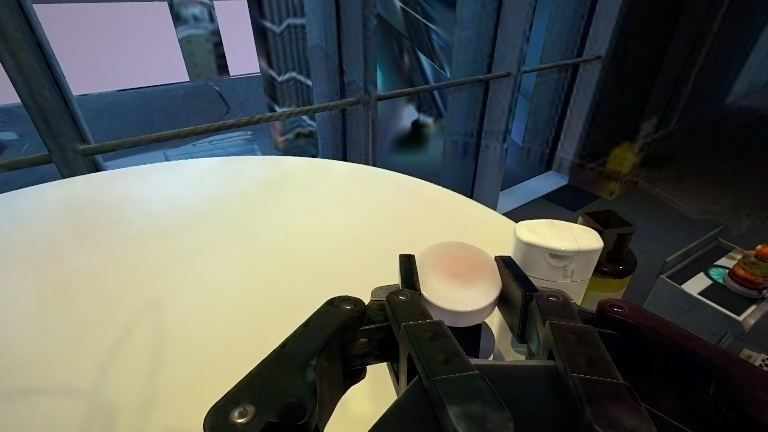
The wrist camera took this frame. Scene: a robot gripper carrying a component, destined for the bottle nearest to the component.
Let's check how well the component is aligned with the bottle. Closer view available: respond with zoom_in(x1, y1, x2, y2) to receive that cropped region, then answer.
zoom_in(360, 200, 520, 360)
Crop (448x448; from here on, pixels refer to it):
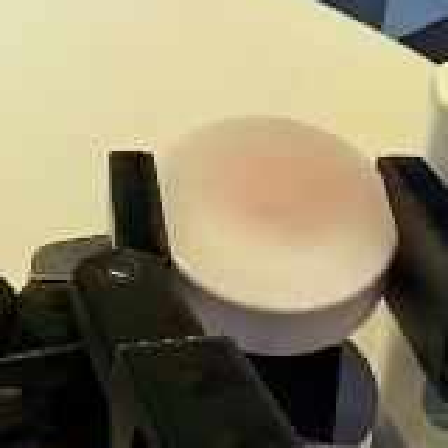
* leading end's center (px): [263, 249]
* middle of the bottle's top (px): [275, 379]
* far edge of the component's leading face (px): [276, 161]
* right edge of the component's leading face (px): [386, 273]
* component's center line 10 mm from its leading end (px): [269, 211]
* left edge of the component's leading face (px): [145, 226]
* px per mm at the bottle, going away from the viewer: 4.6
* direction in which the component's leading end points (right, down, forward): [0.02, 0.74, 0.67]
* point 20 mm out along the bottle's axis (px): [287, 297]
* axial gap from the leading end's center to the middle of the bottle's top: 24 mm
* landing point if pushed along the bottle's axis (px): [250, 349]

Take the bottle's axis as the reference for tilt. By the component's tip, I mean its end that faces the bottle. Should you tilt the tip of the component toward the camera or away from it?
toward

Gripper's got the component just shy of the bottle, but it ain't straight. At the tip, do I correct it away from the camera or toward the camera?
Toward

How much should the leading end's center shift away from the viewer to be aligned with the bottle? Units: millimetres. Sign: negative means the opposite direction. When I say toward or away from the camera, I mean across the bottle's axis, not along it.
-5

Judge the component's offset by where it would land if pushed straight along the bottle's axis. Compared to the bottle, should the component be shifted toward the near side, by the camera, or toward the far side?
Toward the near side, 5 mm.

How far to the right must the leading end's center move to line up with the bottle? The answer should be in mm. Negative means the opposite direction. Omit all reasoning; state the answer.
5

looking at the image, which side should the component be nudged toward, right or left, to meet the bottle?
right

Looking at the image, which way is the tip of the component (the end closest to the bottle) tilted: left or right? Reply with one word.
left

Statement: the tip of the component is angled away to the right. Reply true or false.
false
